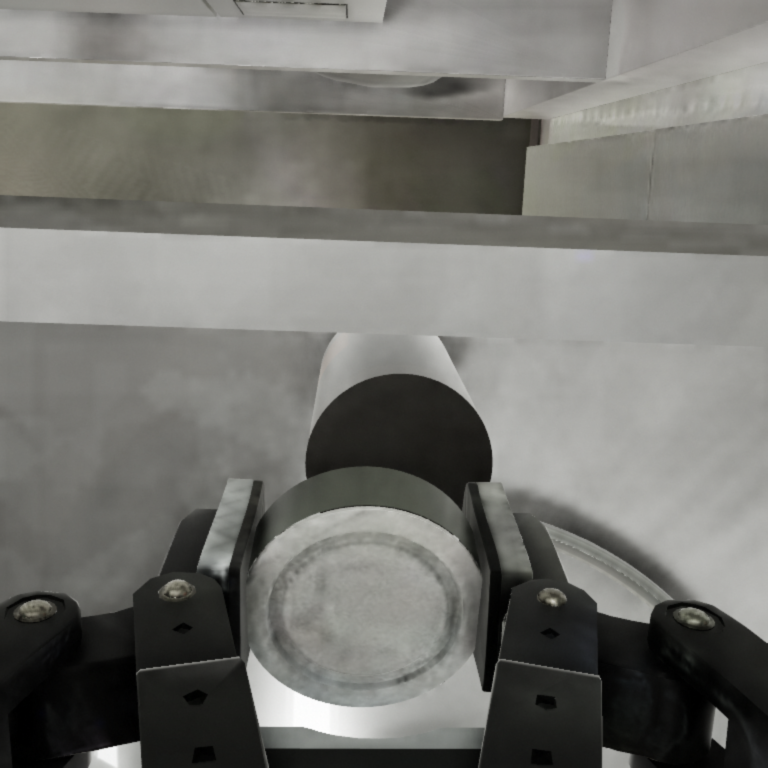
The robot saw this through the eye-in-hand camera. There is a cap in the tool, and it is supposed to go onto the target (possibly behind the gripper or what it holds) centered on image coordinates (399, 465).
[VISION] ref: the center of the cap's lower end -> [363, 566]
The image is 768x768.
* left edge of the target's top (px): [304, 473]
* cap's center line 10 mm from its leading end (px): [364, 602]
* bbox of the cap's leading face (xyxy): [248, 467, 477, 655]
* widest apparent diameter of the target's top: 189 px
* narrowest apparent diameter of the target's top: 178 px
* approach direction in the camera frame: [-0.03, -0.23, 0.97]
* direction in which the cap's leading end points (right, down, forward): [-0.04, -0.42, 0.91]
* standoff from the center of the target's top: 37.6 mm
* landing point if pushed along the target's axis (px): [361, 492]
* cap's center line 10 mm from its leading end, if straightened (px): [364, 591]
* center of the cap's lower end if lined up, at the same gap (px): [410, 532]
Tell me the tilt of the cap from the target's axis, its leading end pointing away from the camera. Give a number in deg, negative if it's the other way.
-11.9
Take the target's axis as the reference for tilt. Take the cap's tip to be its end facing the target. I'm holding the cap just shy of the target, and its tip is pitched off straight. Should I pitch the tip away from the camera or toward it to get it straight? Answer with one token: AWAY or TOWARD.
AWAY
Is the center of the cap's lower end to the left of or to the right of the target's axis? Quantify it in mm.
left, 8.6 mm
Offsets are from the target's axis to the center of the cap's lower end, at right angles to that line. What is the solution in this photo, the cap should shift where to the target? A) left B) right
B
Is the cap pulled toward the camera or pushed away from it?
pushed
